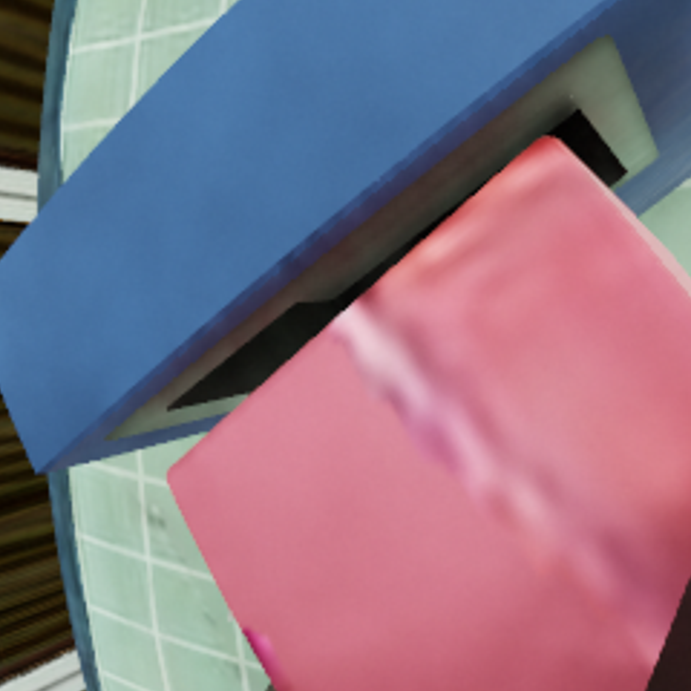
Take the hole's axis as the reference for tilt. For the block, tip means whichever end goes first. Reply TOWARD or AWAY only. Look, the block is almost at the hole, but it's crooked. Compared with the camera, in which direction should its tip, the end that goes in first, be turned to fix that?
TOWARD
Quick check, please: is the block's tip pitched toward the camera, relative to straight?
No
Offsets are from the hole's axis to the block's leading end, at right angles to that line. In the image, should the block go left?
No
